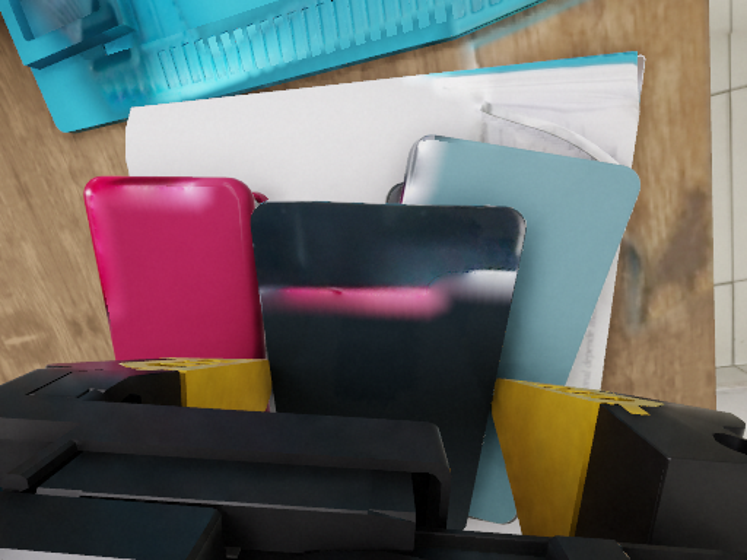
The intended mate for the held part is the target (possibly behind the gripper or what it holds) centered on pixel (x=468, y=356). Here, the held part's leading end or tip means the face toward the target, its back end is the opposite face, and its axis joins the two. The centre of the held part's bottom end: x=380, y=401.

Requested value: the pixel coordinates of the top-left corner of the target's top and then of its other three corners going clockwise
x=412, y=129, x=651, y=168, x=512, y=530, x=345, y=483
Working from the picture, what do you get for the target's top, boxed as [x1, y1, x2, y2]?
[345, 129, 651, 530]
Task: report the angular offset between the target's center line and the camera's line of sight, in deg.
27.7°
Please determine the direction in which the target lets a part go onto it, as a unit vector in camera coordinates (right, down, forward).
[0.16, -0.26, 0.95]
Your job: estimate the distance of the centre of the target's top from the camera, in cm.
14.4 cm
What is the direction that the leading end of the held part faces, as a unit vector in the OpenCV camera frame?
[0.06, -0.41, 0.91]
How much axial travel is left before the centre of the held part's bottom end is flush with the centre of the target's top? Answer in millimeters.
15.8 mm
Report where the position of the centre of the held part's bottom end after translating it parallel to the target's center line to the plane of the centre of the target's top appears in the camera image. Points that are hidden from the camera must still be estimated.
x=385, y=379
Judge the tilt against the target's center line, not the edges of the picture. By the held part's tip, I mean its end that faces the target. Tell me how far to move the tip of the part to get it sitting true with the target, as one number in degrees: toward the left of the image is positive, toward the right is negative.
-5.5°
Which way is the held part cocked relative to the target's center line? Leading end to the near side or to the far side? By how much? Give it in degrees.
Near side, 9.5°
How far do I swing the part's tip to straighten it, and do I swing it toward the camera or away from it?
9.5°, away from the camera
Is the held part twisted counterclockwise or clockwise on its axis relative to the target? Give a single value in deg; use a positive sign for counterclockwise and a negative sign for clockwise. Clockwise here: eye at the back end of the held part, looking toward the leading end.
8.2
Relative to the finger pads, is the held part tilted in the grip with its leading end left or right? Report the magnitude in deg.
Can't tell exactly from this view: probably between 26.0° left and 24.0° right. A closer look or another angle would help.
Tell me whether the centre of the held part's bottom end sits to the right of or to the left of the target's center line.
Left
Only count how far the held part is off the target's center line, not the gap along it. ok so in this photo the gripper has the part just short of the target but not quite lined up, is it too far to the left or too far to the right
too far to the left
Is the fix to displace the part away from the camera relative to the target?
No
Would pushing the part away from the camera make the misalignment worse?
Yes
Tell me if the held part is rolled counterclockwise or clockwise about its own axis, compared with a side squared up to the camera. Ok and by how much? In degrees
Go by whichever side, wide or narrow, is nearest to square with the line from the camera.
Counterclockwise, 1.3°
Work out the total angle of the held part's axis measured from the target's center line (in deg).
11.0°
